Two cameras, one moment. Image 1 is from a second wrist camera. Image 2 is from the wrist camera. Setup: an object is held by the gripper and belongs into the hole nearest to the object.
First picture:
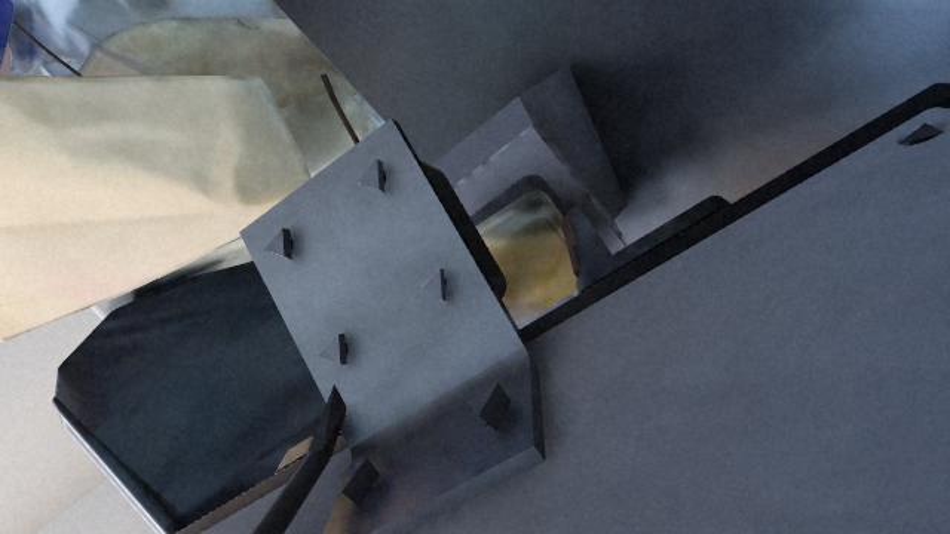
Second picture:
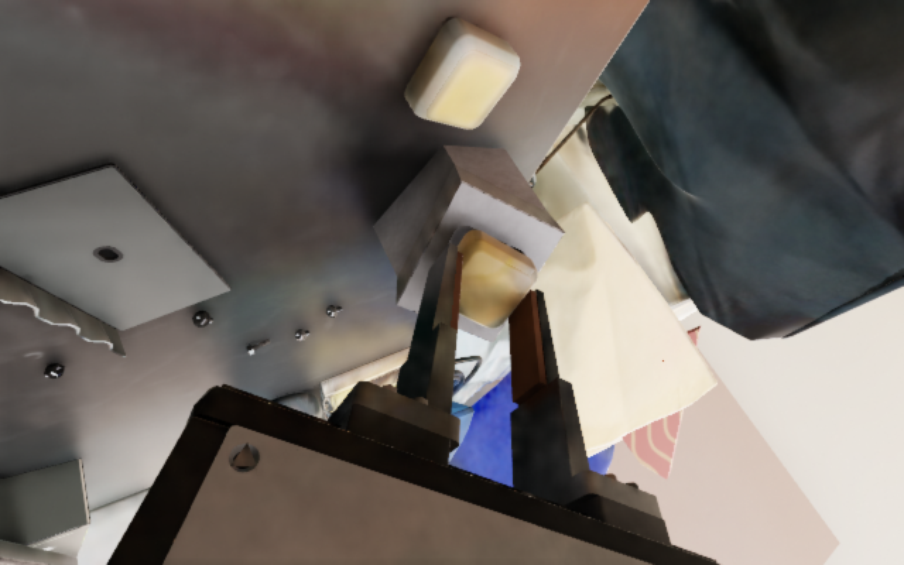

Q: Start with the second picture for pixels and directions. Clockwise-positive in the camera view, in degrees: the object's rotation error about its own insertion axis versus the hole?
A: 3.6°
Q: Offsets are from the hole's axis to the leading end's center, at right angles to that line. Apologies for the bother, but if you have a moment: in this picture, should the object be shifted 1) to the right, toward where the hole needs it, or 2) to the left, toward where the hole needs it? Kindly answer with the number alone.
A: 2
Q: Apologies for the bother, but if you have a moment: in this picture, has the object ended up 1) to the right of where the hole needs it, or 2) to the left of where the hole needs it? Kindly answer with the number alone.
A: 1
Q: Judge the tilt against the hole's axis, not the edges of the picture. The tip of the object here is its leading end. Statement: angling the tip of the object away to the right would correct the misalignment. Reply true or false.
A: false
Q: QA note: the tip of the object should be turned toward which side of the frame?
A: Left
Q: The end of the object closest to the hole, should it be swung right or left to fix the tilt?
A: It should be swung left.
